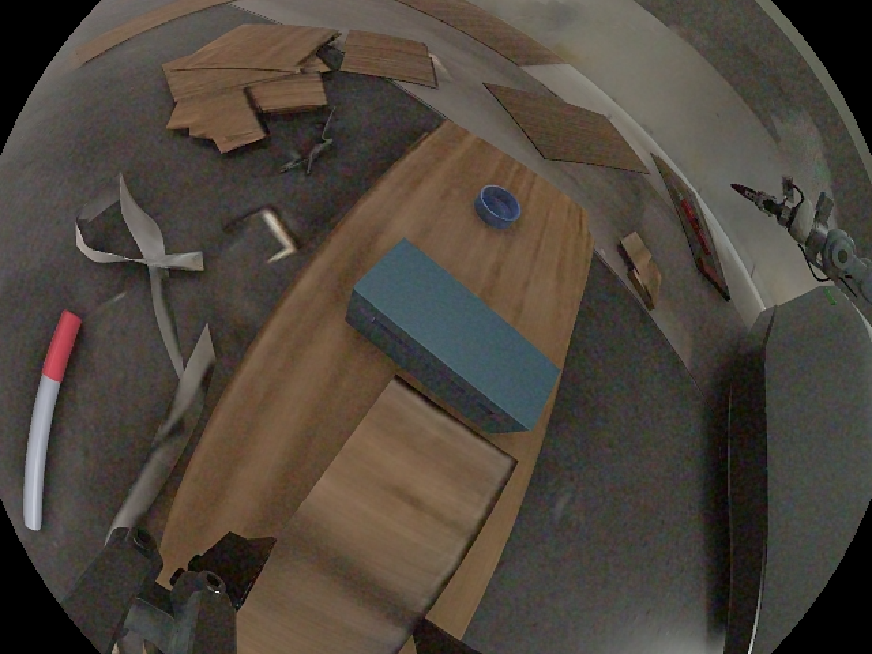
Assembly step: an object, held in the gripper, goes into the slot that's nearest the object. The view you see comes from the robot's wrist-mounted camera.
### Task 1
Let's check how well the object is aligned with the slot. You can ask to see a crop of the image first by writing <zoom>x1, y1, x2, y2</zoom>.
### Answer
<zoom>160, 144, 670, 654</zoom>
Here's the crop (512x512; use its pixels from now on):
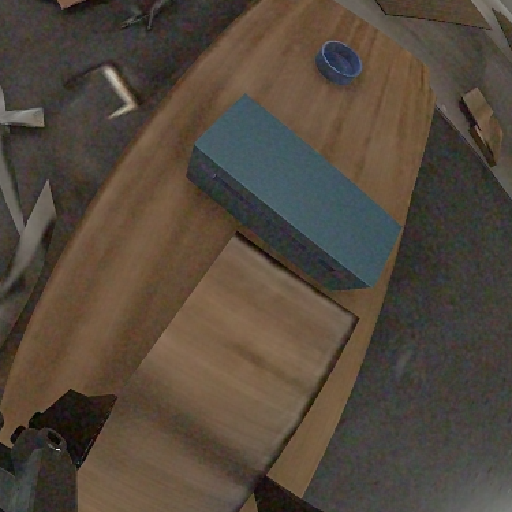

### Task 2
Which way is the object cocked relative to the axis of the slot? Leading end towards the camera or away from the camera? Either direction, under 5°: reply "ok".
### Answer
ok

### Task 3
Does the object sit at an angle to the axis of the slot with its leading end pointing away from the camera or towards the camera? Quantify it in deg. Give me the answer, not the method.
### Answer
1° away

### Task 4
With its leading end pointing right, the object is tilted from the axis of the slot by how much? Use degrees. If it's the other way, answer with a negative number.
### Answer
-1

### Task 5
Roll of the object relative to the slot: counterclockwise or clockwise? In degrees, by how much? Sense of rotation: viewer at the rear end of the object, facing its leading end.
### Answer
3° counterclockwise

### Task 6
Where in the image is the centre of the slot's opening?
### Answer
(275, 225)

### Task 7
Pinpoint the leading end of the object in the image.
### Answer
(300, 278)

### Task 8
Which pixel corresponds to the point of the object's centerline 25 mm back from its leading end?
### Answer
(267, 331)

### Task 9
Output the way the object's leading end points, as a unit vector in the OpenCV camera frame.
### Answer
[0.52, -0.71, 0.48]

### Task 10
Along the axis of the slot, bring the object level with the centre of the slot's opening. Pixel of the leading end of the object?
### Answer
(316, 252)

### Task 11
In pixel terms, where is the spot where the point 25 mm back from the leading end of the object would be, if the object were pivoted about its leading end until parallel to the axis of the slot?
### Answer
(265, 331)
